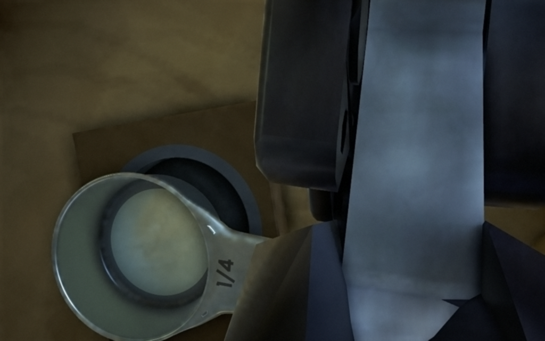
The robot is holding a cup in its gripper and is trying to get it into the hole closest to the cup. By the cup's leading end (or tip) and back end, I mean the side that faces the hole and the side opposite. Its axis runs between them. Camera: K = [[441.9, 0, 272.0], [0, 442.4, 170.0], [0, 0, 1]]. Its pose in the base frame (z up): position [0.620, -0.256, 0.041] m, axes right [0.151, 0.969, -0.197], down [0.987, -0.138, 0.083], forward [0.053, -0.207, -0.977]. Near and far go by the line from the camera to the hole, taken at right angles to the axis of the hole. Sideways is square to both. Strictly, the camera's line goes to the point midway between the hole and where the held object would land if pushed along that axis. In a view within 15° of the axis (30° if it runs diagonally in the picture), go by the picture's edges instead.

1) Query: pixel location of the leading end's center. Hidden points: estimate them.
(161, 242)

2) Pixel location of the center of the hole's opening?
(178, 230)

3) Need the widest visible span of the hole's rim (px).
146 px

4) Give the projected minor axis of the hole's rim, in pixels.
134 px

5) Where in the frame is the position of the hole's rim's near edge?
(240, 197)

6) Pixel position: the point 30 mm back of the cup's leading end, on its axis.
(121, 263)

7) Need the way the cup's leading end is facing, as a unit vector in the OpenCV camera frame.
[0.19, -0.08, 0.98]

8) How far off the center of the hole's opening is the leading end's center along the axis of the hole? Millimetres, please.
0.2 mm

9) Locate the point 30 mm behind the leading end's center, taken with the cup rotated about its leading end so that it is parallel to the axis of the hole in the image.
(120, 263)

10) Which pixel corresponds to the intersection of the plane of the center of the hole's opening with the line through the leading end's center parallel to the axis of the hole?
(161, 241)

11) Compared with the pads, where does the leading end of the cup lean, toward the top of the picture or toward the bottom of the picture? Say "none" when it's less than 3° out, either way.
none

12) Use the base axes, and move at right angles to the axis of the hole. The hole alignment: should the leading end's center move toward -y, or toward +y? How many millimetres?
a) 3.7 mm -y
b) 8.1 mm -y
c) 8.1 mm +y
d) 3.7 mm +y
c

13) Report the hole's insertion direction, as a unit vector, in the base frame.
[0.00, 0.00, -1.00]

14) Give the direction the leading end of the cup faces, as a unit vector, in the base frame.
[0.00, -0.01, -1.00]

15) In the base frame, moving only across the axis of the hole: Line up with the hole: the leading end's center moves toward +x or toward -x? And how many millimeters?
-x, 3.8 mm

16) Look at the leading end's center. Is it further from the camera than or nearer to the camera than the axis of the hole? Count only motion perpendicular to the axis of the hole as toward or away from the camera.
Further

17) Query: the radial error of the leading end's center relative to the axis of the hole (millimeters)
9.0 mm
